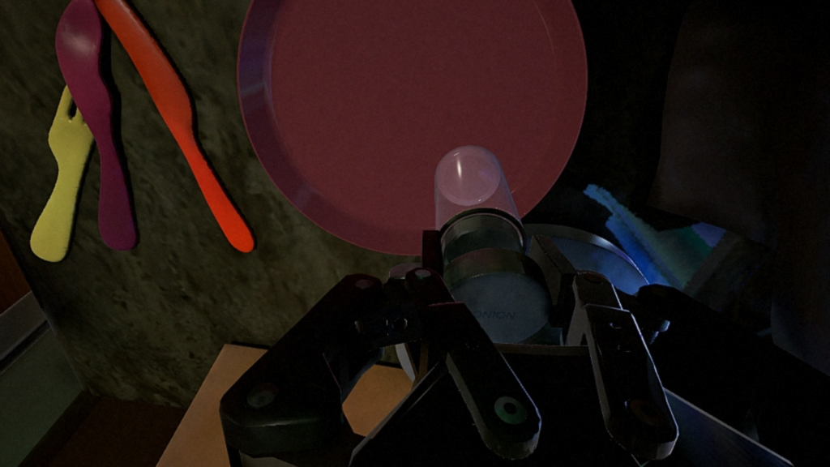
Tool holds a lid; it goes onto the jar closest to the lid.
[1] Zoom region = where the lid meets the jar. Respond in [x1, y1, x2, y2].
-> [350, 110, 560, 320]
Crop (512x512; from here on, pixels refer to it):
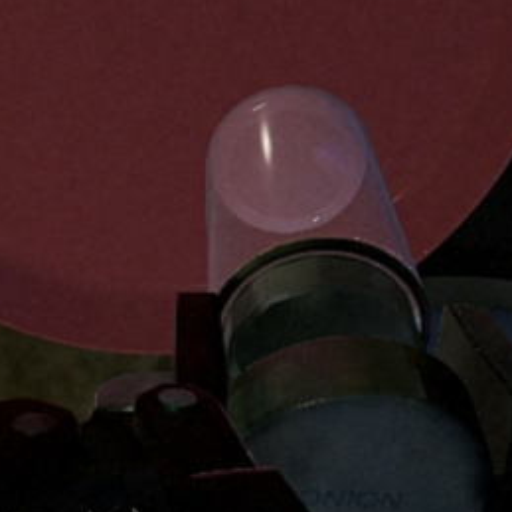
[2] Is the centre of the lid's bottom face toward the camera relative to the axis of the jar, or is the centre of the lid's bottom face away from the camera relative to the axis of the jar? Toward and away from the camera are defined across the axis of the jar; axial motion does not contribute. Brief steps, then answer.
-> Leading end at (337, 435), jar at (323, 366)
Gap along the axis ≈ 23.1 mm
Pushed straight on, it lands at (322, 349)
Its miss has a component of 16.9 px toward the camera
Scale that way ≈ 4.3 px/mm
Offset = 16.9 / 4.3 = 3.9 mm
So: toward
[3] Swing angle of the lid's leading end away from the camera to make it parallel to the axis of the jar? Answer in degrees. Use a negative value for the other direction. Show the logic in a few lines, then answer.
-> Leading end at (337, 435)
10 mm back along its center line: (346, 483)
If it were straight, that would be at (345, 479)
The difference has a component of 4.4 px away from the camera
At about 4.68 px/mm, that's 4.4 / 4.68 = 0.9 mm
Its tail end leans asin(0.9 / 10) = 5° that way, so its leading end points toward the camera
So: 5
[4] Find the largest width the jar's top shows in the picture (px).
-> 203 px
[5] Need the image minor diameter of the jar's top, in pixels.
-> 157 px
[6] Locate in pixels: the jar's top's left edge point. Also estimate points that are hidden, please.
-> (223, 382)
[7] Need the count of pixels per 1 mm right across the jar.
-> 5.5
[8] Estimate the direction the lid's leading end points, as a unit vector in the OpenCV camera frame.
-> [0.01, -0.63, 0.78]
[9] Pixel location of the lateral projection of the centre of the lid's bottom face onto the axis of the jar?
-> (338, 453)
